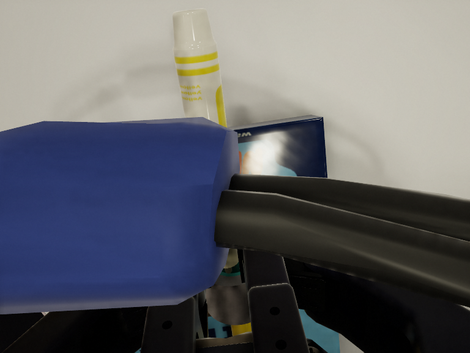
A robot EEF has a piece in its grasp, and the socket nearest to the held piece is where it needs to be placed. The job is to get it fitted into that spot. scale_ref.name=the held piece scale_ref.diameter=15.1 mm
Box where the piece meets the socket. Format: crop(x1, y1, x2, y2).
crop(180, 200, 280, 300)
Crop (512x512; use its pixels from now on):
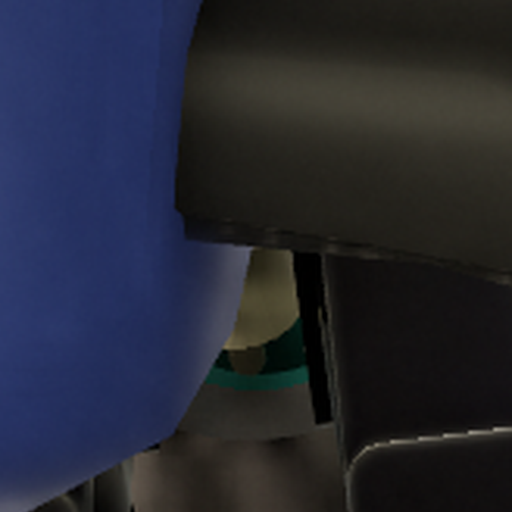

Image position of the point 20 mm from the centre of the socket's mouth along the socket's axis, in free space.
(244, 138)

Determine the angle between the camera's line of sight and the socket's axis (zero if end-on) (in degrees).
49°

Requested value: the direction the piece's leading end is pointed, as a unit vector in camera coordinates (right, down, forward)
[0.11, 0.88, 0.45]

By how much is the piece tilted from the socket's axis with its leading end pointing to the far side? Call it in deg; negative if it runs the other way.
-1

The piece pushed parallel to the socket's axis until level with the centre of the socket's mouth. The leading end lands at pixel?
(249, 372)

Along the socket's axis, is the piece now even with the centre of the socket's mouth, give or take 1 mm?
Yes

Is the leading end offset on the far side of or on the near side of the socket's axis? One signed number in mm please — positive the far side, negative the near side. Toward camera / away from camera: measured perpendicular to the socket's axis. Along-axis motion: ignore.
-8.3

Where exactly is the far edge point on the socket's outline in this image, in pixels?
(260, 247)

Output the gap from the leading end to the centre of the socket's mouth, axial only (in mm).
0.1 mm

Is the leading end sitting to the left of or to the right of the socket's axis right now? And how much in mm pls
Left, 2.8 mm

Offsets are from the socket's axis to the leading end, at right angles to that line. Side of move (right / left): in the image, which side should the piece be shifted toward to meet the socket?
Right

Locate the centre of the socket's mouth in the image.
(269, 307)

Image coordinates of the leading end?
(249, 371)
